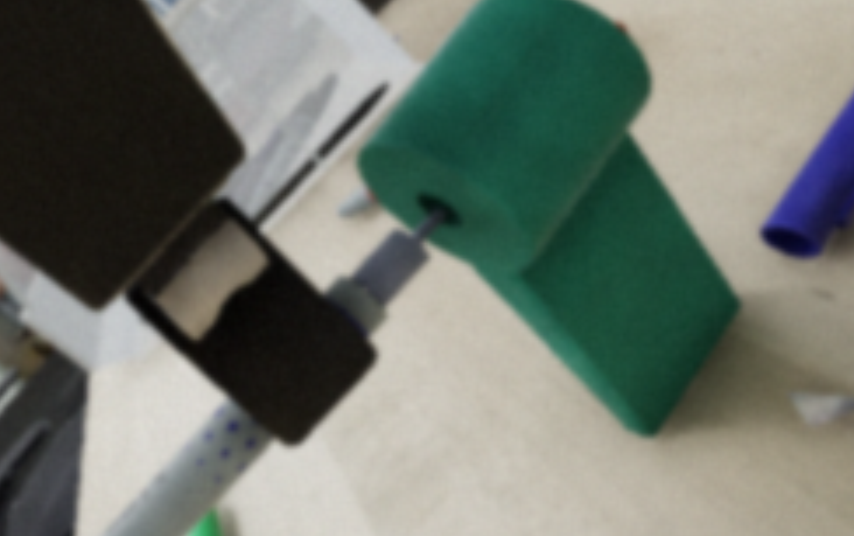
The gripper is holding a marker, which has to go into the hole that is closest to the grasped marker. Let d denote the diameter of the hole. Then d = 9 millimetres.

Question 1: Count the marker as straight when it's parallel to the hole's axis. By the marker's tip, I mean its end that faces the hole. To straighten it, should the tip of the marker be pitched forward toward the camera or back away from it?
The tip should be pitched back away from the camera.
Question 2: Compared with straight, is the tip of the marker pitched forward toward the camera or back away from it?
The tip is pitched forward toward the camera.
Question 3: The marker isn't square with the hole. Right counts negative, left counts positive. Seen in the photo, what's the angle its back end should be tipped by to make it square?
-5.4°
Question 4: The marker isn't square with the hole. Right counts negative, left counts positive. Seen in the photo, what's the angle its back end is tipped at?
5.4°
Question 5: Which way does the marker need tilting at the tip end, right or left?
Left
